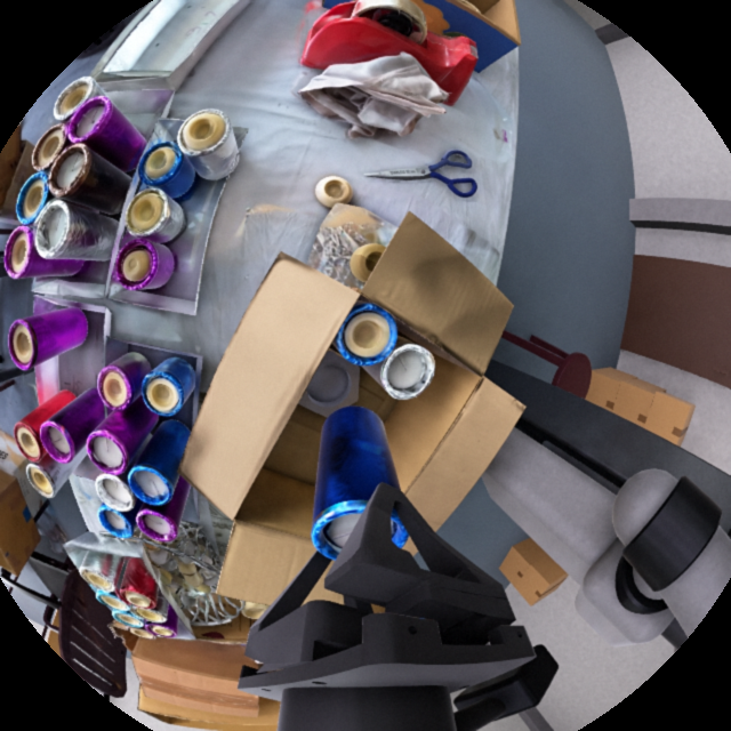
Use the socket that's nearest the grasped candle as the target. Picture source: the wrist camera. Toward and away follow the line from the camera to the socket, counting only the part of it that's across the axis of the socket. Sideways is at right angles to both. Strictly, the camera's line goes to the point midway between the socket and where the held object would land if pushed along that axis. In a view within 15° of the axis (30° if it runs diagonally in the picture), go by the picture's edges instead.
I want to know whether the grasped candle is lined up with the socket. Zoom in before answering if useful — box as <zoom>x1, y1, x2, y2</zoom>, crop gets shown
<zoom>250, 320, 480, 550</zoom>
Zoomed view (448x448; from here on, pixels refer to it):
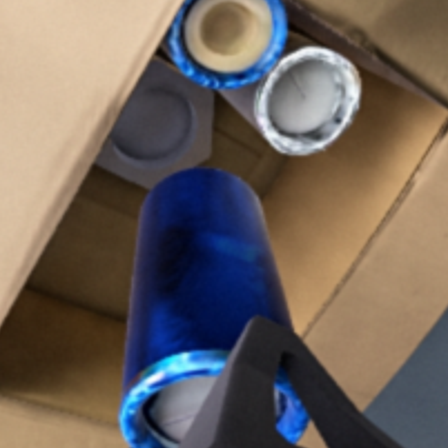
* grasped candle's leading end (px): [201, 219]
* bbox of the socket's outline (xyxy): [108, 84, 197, 169]
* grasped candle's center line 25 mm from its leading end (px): [203, 253]
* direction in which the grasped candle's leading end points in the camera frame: [-0.07, -0.32, 0.95]

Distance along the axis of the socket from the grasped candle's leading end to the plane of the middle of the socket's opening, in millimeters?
Can't tell exactly from this far: probably 89 to 123 mm. A closer look would settle it.
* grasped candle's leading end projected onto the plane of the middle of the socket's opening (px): [153, 131]
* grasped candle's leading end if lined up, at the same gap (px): [201, 215]
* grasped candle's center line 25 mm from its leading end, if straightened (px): [218, 250]

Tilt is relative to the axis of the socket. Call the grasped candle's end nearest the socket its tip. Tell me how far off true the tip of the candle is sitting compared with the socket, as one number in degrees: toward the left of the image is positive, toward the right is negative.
-13°

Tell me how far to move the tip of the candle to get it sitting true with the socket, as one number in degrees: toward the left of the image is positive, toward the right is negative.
13°
